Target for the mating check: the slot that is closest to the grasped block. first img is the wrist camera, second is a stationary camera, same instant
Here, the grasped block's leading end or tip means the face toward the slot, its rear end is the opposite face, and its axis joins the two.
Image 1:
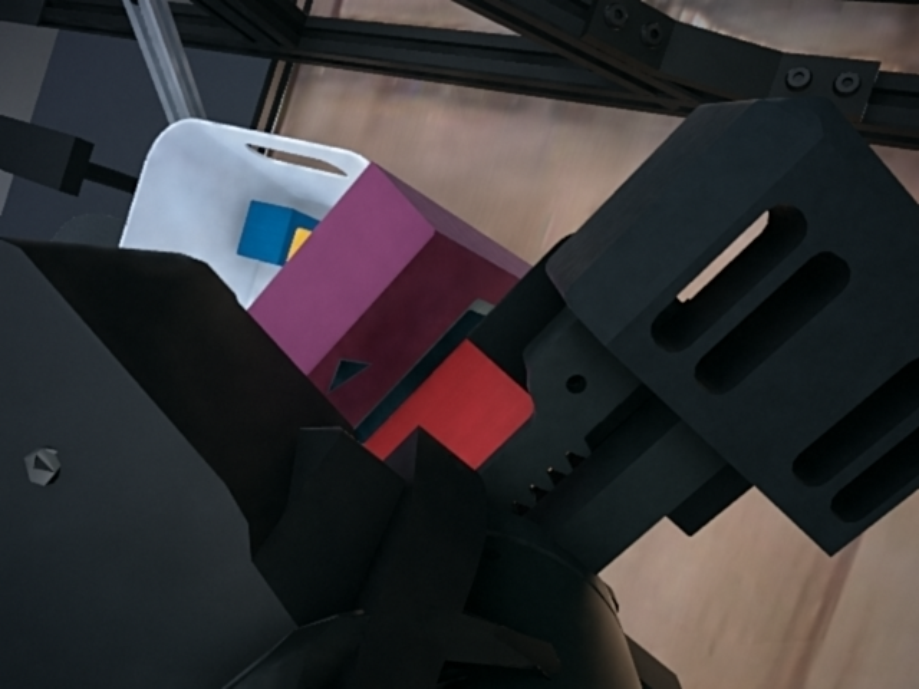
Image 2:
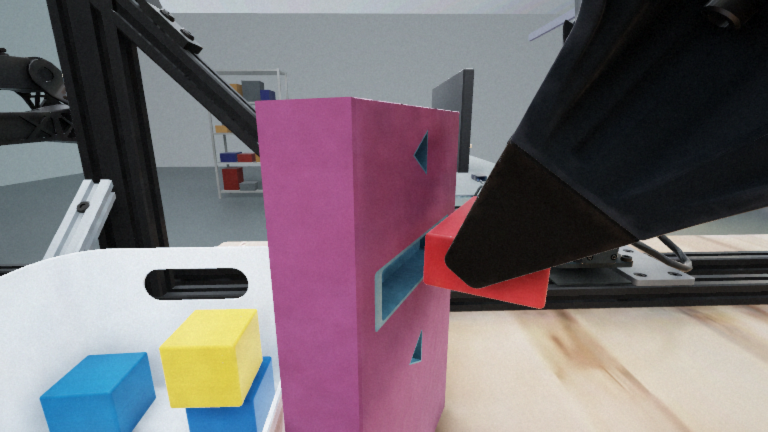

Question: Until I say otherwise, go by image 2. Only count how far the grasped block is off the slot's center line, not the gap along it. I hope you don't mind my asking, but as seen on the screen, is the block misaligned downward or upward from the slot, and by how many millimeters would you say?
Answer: Upward, 12 mm
